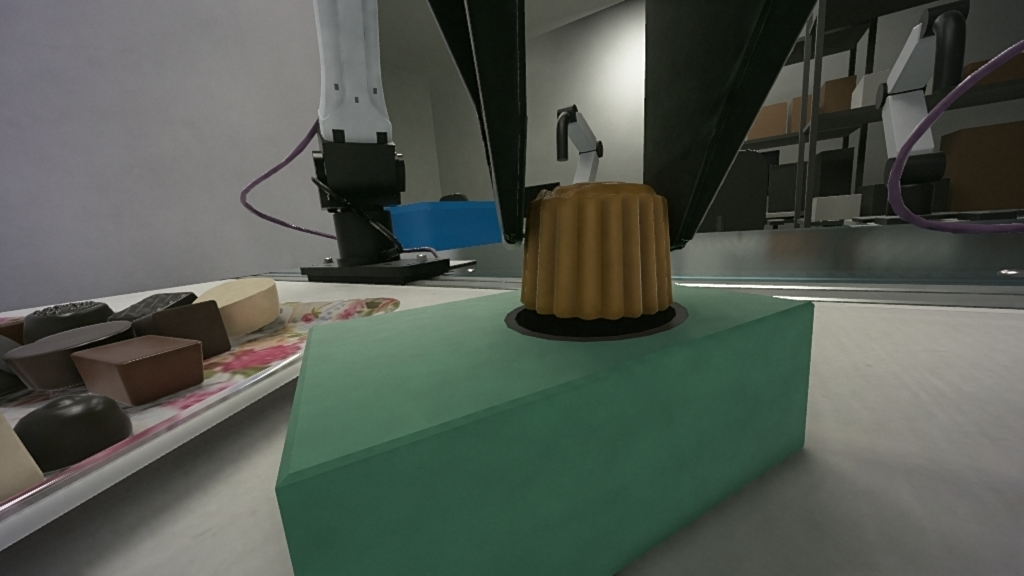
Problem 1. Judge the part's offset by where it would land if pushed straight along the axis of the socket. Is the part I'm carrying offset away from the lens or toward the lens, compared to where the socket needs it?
It's offset away from the lens.
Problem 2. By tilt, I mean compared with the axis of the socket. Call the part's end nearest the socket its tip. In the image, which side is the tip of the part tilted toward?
Left
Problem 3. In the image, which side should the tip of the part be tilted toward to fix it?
Right
